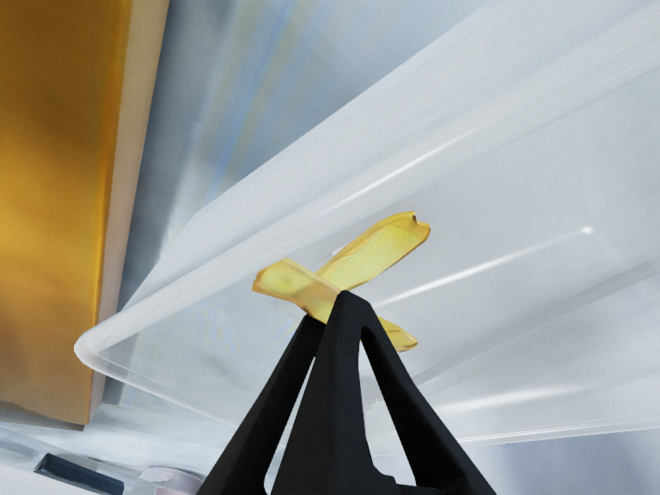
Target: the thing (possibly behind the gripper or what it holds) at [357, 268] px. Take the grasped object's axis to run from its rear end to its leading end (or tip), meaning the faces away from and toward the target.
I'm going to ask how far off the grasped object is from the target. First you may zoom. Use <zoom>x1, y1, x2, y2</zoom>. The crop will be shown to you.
<zoom>220, 90, 550, 420</zoom>
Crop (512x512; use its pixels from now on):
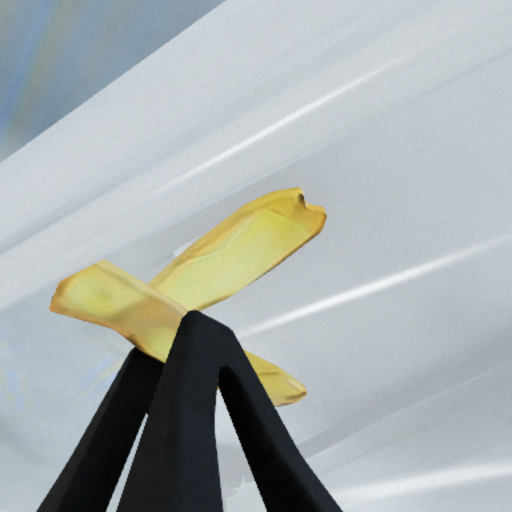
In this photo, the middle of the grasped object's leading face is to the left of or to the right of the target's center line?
left
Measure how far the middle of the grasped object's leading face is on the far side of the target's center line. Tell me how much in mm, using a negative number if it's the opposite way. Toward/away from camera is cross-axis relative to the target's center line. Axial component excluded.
-2.9
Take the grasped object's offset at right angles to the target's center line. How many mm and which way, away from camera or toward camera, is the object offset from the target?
2.9 mm toward the camera.
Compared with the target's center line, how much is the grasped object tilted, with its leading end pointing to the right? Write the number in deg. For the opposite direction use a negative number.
-1
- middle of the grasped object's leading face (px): (191, 345)
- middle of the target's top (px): (213, 276)
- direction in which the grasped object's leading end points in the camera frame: [0.03, -0.70, 0.71]
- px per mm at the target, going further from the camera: 2.2
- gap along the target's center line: 27.2 mm
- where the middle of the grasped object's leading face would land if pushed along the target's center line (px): (193, 269)
